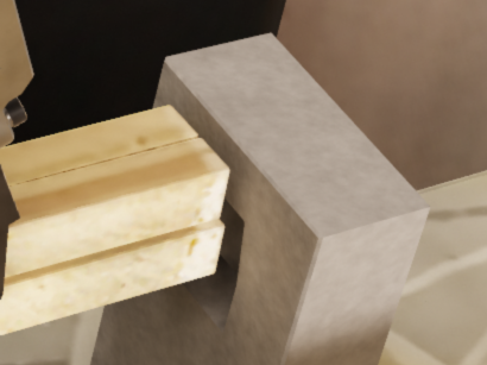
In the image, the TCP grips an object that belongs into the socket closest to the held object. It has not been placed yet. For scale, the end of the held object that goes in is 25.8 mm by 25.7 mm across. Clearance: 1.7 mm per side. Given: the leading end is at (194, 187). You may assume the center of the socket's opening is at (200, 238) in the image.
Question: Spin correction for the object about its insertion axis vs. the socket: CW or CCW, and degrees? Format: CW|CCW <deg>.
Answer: CW 2.8
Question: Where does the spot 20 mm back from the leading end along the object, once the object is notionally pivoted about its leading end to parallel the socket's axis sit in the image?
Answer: (112, 209)
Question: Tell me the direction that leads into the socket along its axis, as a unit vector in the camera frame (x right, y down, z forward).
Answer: [0.79, -0.21, 0.58]
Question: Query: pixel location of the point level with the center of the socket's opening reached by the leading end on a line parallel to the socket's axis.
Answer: (205, 184)
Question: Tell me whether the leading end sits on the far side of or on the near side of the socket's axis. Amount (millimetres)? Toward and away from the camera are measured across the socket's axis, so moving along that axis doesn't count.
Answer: 7.6 mm to the near side
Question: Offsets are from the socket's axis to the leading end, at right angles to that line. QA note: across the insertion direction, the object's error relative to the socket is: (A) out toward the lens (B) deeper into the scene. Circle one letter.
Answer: A
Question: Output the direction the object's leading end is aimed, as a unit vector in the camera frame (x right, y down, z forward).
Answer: [0.80, -0.22, 0.56]
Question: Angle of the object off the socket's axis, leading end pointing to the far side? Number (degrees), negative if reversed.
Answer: -1.1
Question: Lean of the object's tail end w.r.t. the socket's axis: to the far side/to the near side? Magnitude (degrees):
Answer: 1.1° to the far side
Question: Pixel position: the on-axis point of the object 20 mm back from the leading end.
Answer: (112, 210)
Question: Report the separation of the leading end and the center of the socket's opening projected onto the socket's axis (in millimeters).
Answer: 2.7
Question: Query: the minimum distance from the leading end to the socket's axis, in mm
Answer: 12.9
